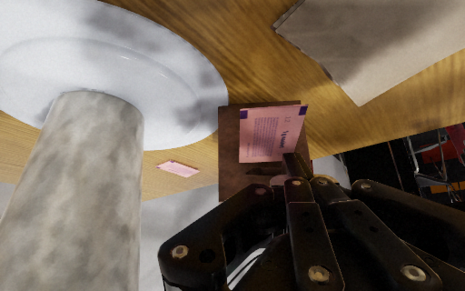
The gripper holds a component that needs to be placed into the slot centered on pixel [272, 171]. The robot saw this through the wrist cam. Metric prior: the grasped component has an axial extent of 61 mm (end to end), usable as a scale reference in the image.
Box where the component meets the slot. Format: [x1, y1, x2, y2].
[200, 80, 320, 200]
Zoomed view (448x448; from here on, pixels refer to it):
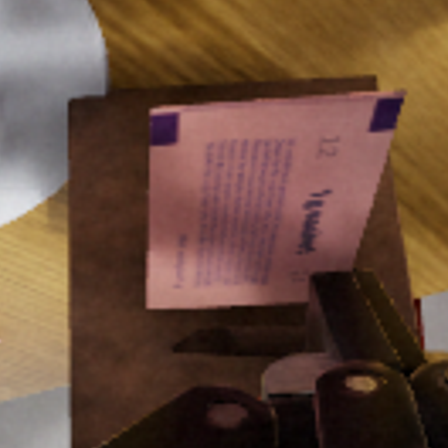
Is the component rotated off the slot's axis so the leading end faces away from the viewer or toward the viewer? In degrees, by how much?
4.7° toward
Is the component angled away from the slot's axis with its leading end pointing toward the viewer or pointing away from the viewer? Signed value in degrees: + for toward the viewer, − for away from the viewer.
4.7
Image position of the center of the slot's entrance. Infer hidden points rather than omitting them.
x=270, y=341
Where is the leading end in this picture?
x=244, y=305
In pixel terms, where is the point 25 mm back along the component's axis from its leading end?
x=256, y=238
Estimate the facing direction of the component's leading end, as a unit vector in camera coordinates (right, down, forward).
[0.04, 0.48, 0.87]
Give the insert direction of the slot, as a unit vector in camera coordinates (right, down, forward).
[0.05, 0.41, 0.91]
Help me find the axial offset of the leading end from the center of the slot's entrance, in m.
0.0144
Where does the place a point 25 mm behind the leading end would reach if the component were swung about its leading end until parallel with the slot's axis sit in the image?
x=254, y=249
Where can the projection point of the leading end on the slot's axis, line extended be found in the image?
x=277, y=315
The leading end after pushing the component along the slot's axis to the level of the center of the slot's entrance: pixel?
x=239, y=331
